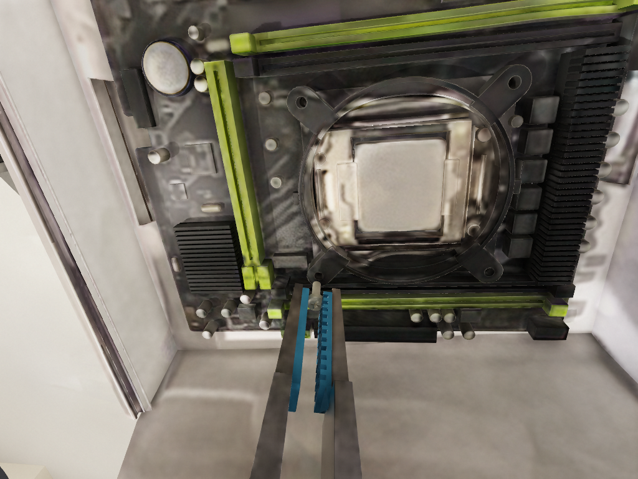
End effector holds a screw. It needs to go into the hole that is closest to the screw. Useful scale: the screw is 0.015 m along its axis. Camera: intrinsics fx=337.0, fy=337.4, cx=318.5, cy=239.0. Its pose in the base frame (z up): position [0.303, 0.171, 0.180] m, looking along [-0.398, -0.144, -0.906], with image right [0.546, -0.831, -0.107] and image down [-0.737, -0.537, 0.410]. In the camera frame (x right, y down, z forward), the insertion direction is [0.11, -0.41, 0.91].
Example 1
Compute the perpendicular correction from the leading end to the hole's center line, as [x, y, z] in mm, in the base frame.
[3.1, 1.1, 0.0]
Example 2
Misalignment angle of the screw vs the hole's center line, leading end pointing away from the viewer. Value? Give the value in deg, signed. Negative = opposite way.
-5.2
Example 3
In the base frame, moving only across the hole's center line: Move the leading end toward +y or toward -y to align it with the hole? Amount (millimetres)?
1.1 mm +y
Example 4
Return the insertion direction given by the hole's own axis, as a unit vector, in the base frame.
[0.00, 0.00, -1.00]
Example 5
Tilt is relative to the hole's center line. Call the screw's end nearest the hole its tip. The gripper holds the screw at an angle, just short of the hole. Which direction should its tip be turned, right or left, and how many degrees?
Right, 5.1 degrees
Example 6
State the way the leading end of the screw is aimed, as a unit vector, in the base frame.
[0.05, 0.12, -0.99]
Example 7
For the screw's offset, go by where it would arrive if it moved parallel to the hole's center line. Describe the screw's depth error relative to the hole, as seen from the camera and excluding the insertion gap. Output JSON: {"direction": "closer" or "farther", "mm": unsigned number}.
{"direction": "farther", "mm": 3.3}
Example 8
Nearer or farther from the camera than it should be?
farther
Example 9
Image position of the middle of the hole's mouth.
[318, 276]
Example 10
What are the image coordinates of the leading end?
[316, 283]
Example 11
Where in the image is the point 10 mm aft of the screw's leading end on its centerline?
[315, 297]
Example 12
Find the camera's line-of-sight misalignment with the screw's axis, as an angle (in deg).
38.0
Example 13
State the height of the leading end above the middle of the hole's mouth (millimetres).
2.1
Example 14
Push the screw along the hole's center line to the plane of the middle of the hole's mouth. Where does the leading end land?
[317, 281]
